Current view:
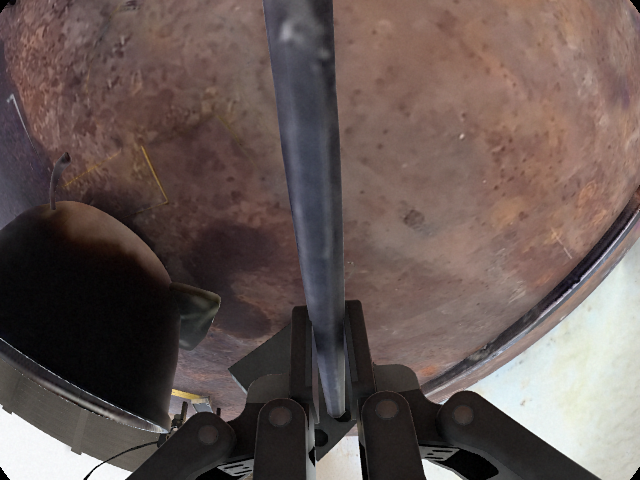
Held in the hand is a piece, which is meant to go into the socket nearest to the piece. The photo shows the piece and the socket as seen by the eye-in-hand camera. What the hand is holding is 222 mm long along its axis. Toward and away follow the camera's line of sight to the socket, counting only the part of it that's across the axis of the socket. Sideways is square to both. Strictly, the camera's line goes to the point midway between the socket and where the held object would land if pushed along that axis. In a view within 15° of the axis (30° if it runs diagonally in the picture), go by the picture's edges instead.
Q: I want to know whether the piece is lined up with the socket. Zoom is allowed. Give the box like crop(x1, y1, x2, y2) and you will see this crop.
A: crop(280, 350, 380, 450)
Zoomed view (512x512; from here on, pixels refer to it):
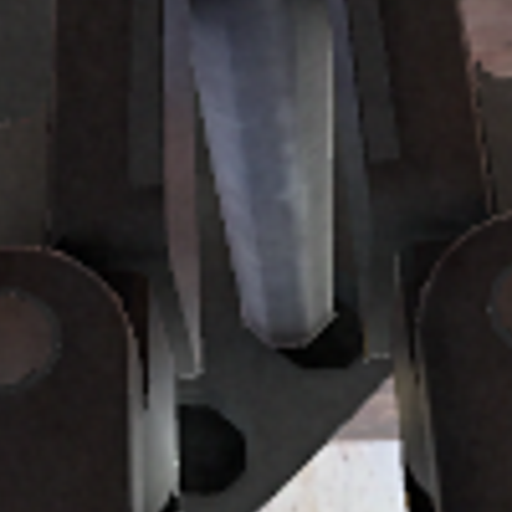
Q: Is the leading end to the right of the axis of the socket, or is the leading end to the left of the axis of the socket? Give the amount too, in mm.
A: 4.9 mm left
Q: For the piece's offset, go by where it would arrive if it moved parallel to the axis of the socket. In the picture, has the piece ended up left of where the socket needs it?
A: Yes
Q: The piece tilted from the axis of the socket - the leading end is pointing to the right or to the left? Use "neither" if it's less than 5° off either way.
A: Right
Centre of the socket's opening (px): (320, 318)
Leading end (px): (286, 308)
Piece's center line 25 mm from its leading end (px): (281, 257)
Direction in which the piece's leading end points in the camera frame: [0.07, 0.78, 0.62]
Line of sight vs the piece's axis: 15°
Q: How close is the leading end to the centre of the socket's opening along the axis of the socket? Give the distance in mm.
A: Hard to tell from this far: about 0 to 7 mm. A closer look would settle it.
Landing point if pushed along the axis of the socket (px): (284, 313)
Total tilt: 8°
